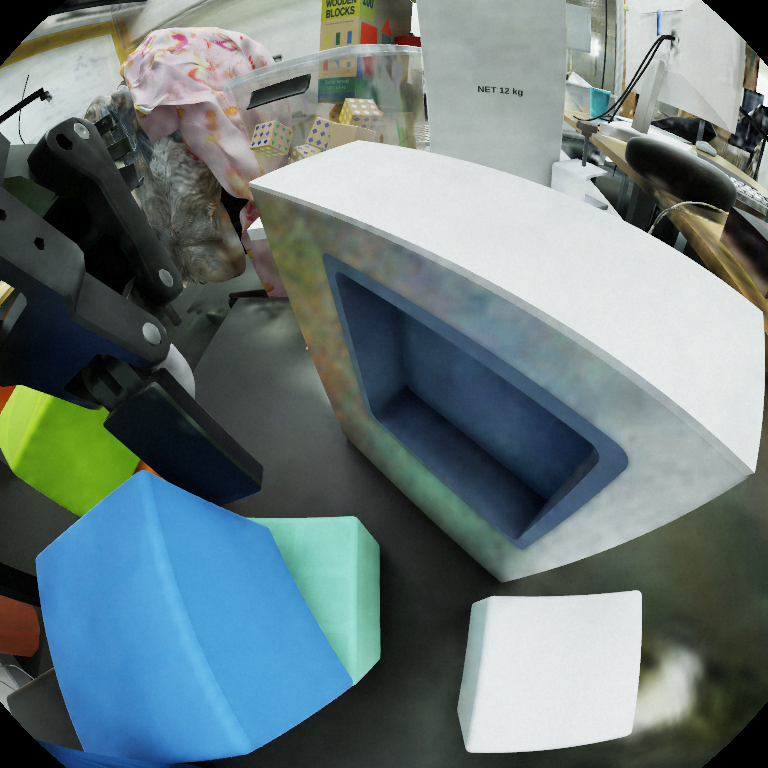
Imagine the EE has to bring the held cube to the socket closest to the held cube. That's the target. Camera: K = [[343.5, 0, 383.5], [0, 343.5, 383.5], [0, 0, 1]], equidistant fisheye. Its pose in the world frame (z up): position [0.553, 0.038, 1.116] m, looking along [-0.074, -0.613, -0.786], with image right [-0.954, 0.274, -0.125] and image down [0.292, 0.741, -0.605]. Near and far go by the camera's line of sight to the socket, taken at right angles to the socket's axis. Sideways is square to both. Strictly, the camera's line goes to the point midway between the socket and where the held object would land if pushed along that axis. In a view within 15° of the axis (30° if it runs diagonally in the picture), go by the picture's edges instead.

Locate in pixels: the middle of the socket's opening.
(441, 428)
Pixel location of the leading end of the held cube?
(259, 603)
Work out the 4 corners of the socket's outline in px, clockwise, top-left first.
(333, 268), (613, 460), (514, 540), (369, 413)
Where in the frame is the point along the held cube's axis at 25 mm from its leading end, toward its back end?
(190, 635)
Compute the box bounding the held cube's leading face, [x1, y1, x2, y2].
[143, 464, 357, 761]
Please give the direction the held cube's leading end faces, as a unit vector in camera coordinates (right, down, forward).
[0.83, -0.55, 0.13]
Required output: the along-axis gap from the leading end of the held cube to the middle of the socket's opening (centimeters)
6.0 cm
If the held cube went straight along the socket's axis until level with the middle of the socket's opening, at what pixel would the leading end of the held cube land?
(444, 445)
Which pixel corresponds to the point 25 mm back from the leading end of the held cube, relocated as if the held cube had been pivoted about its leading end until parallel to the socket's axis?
(190, 652)
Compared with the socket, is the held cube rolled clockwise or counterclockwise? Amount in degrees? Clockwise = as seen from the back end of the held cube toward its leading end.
counterclockwise, 0.9 deg
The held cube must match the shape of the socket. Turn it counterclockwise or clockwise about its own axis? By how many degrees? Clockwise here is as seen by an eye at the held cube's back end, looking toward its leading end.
clockwise, 0.9 deg
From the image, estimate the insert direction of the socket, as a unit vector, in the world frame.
[-0.90, -0.44, 0.00]
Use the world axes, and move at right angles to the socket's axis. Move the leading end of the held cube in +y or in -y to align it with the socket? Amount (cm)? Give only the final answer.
-y, 0.1 cm
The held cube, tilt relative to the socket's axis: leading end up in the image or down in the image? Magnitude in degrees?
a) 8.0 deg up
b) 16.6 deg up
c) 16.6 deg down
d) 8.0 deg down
d
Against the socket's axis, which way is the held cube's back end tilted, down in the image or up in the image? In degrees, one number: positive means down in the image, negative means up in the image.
-8.0
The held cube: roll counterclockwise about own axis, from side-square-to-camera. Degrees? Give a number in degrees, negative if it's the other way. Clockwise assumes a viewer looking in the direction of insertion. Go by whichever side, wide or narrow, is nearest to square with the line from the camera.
12.9
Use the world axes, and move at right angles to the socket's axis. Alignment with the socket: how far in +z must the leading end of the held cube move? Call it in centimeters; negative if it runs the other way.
0.7
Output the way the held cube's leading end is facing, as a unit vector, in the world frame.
[-0.96, -0.26, 0.12]
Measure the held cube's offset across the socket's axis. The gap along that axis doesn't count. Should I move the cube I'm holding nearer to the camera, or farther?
I should move it nearer.
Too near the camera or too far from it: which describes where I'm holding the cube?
Too far from it.
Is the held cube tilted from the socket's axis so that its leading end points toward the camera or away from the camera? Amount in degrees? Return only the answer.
toward, 10.3 deg
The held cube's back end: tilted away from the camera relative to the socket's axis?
yes
